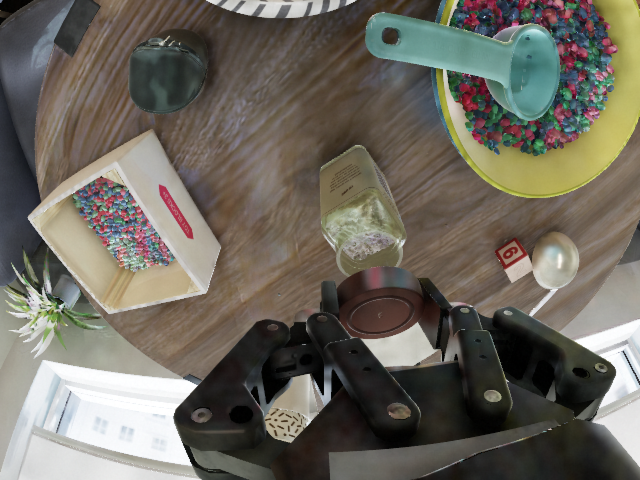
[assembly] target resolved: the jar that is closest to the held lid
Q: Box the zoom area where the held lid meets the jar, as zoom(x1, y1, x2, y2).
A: zoom(290, 190, 460, 360)
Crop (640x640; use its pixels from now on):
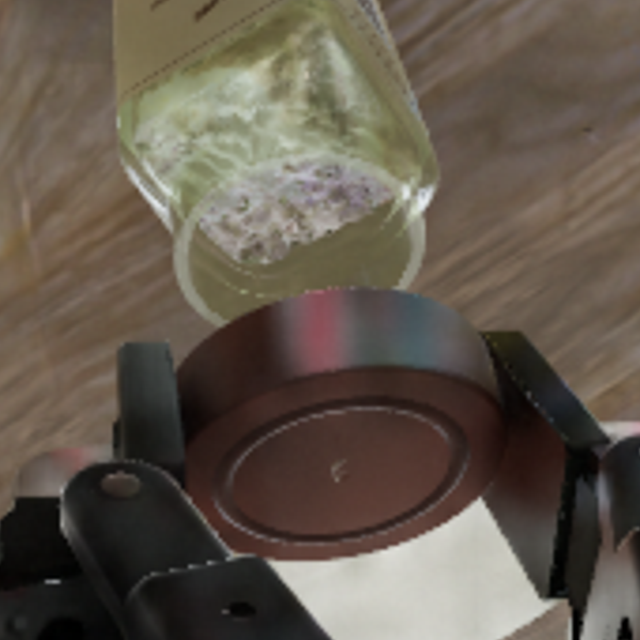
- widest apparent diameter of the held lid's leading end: 332 px
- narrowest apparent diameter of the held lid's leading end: 198 px
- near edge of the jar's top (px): [281, 155]
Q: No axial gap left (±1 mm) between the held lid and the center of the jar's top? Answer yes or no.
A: no
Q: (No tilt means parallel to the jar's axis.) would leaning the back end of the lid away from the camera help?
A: no
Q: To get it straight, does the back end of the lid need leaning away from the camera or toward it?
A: Toward the camera
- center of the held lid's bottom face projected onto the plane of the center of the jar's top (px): [300, 254]
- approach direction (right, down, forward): [-0.02, -0.62, 0.78]
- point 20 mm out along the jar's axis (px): [319, 349]
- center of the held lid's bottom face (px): [328, 399]
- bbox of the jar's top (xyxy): [175, 153, 425, 343]
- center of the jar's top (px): [301, 254]
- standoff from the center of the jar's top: 29 mm
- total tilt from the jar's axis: 4.7°
